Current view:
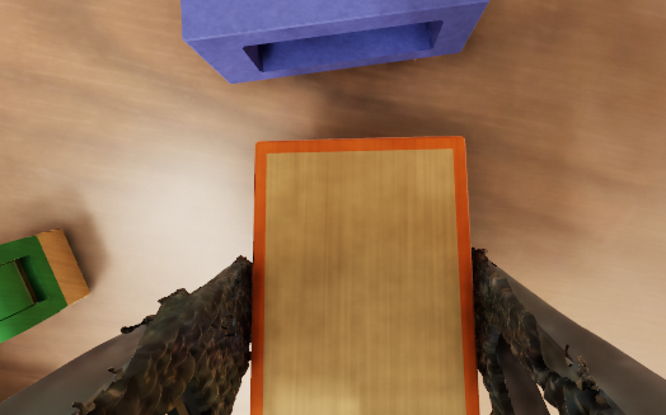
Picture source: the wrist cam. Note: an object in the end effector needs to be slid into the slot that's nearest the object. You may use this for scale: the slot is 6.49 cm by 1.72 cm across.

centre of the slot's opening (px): [345, 48]
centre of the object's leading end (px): [360, 142]
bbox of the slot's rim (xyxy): [240, 19, 444, 72]
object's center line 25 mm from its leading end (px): [361, 219]
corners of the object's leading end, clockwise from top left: [253, 140], [465, 134], [452, 143], [272, 148]
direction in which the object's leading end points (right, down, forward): [-0.02, -0.99, 0.10]
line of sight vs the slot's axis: 59°
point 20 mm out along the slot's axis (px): [354, 102]
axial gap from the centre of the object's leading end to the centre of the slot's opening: 33.7 mm
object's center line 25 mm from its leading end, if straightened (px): [371, 219]
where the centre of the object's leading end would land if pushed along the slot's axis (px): [346, 48]
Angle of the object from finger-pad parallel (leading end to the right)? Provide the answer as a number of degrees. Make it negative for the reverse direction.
-1
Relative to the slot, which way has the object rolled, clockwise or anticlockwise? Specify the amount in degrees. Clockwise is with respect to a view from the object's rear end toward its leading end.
anticlockwise, 2°
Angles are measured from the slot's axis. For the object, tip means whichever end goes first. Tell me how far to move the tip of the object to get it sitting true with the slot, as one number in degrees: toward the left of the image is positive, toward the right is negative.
7°
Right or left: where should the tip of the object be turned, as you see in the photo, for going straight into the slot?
left
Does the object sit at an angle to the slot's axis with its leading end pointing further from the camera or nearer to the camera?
nearer
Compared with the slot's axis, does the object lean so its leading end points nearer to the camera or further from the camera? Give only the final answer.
nearer
